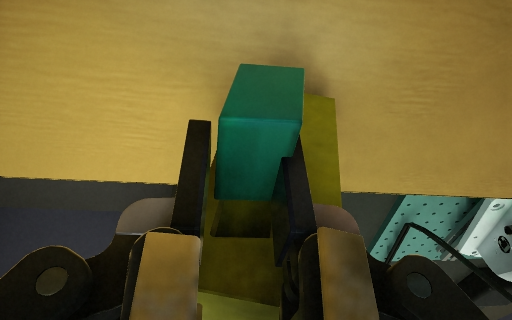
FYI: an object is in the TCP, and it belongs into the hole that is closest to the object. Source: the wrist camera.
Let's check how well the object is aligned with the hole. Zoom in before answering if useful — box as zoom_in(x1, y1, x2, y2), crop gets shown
zoom_in(130, 80, 360, 310)
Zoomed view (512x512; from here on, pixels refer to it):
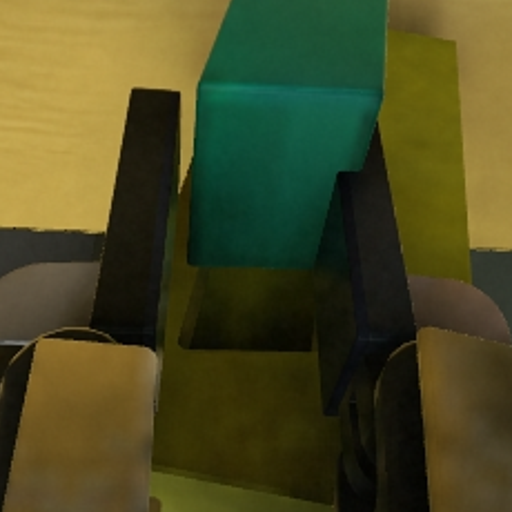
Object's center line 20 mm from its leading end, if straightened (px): (288, 106)
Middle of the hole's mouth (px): (264, 270)
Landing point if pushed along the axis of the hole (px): (264, 258)
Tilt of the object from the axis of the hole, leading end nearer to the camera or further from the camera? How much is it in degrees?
Nearer, 3°
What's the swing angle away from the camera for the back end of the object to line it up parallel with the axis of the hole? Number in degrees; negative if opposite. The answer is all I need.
-3
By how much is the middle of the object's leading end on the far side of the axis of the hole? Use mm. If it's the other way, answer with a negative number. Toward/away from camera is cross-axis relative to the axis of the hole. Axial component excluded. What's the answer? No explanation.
2.6
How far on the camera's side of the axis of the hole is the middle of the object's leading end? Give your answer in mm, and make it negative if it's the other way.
-2.6
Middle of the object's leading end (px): (274, 198)
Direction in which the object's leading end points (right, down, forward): [-0.10, 0.72, 0.69]
